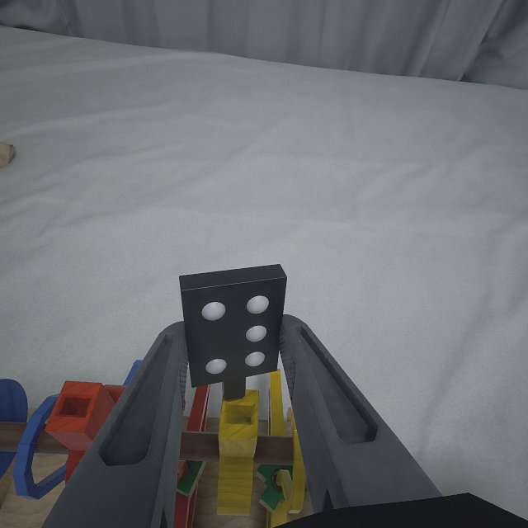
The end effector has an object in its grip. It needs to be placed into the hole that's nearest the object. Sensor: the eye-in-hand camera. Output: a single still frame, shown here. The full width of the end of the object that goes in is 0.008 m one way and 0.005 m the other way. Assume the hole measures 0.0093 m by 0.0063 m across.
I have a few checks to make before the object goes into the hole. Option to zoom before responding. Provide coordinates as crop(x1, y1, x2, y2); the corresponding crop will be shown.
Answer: crop(200, 350, 300, 450)
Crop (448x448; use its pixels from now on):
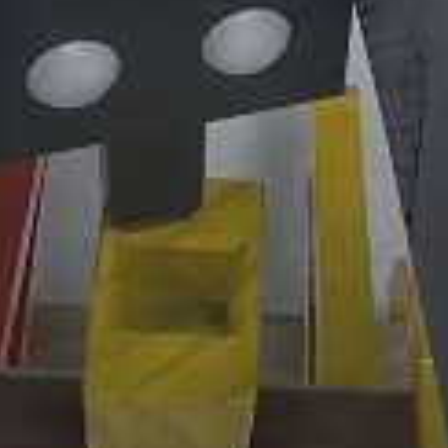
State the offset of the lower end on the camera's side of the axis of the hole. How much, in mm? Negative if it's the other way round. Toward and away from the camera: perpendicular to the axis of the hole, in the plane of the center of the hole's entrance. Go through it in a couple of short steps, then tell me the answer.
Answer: Lower end at x=151, y=213, hole at x=177, y=282
Gap along the axis ≈ 2.4 mm
Pushed straight in, it lands at x=151, y=224
Its miss has a component of 57.9 px away from the camera
Scale that way ≈ 12.13 px/mm
Offset = 57.9 / 12.13 = 4.8 mm
Answer: -4.8
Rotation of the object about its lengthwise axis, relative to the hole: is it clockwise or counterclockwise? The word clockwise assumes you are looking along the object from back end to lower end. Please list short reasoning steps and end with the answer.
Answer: Across its lower end, its midline runs from x=110, y=222 to x=192, y=204
Matched to the hole, that would run from x=110, y=211 to x=193, y=215
So it's rolled about 16° counterclockwise
Answer: Counterclockwise
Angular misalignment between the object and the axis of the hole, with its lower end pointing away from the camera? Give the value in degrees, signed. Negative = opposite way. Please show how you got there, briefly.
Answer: If it were straight, the object would be seen about 21° from end-on
It's seen about 34° from end-on
Its back end leans 34 - 21 = 13° away from the camera, so its lower end points towards the camera
Answer: -13
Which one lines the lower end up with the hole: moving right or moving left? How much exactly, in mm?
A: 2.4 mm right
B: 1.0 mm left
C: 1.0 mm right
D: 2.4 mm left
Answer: A
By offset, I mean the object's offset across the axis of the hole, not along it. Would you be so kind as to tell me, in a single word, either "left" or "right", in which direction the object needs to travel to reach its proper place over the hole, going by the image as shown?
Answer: right
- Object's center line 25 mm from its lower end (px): x=151, y=11
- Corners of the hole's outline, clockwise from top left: x=121, y=235, x=239, y=242, x=235, y=329, x=113, y=323
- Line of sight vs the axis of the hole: 18°
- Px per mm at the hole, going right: 12.0
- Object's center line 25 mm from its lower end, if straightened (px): x=153, y=82
